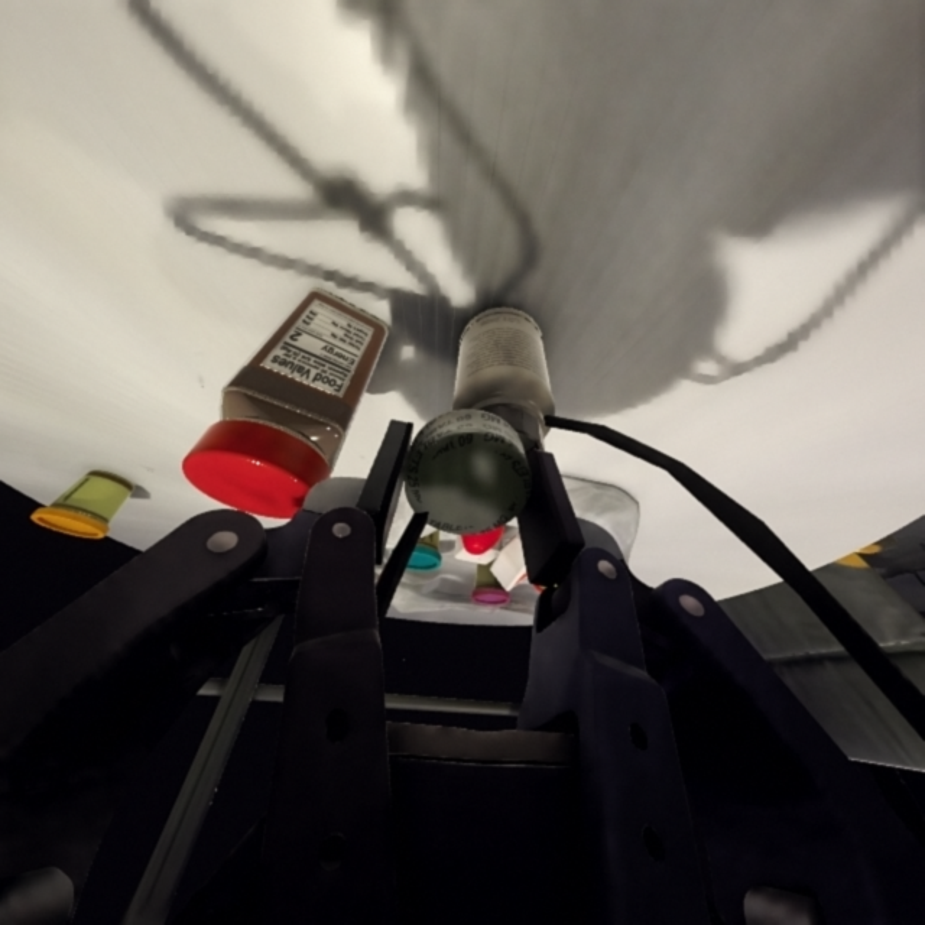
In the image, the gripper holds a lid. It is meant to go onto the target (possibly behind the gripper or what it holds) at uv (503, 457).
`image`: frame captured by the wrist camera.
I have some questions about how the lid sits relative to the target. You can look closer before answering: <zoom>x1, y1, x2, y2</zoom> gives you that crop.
<zoom>330, 290, 600, 560</zoom>
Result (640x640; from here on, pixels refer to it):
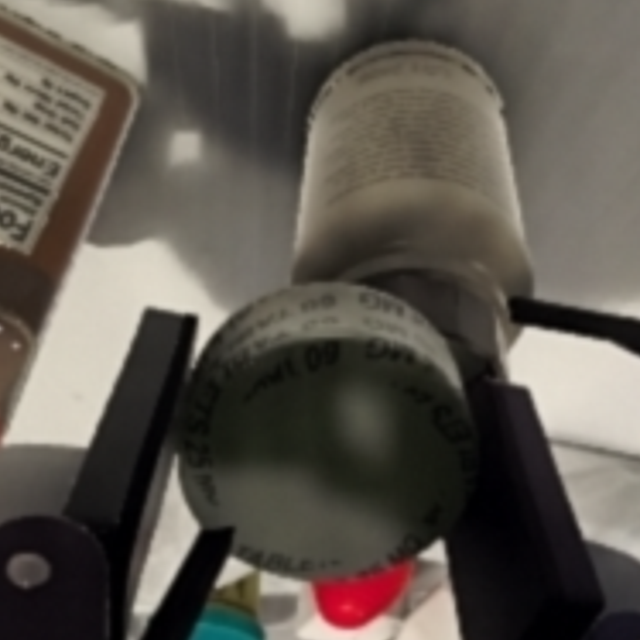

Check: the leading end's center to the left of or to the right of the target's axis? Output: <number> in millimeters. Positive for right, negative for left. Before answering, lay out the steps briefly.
Leading end at [324, 412], target at [410, 396]
Gap along the axis ≈ 15.6 mm
Pushed straight on, it lands at [329, 333]
Its miss has a component of 82.0 px left
Scale that way ≈ 6.07 px/mm
Offset = 82.0 / 6.07 = 13.5 mm
=> -13.5

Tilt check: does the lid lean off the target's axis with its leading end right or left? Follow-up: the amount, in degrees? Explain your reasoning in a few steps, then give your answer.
Leading end at [324, 412]
10 mm back along its center line: [327, 452]
If it were straight, that would be at [320, 470]
The difference has a component of 7.6 px right
At about 7.44 px/mm, that's 7.6 / 7.44 = 1.0 mm
Its tail end leans asin(1.0 / 10) = 6° that way, so its leading end points left
=> 6° left

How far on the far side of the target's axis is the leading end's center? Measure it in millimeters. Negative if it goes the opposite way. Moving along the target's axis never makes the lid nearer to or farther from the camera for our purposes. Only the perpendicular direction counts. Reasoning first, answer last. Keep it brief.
Leading end at [324, 412], target at [410, 396]
Gap along the axis ≈ 15.6 mm
Pushed straight on, it lands at [329, 333]
Its miss has a component of 61.8 px to the near side
Scale that way ≈ 4.04 px/mm
Offset = 61.8 / 4.04 = 15.3 mm
=> -15.3

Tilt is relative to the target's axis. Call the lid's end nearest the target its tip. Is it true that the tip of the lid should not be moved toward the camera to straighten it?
No

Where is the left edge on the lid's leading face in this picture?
[187, 417]

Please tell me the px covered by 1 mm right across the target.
5.8
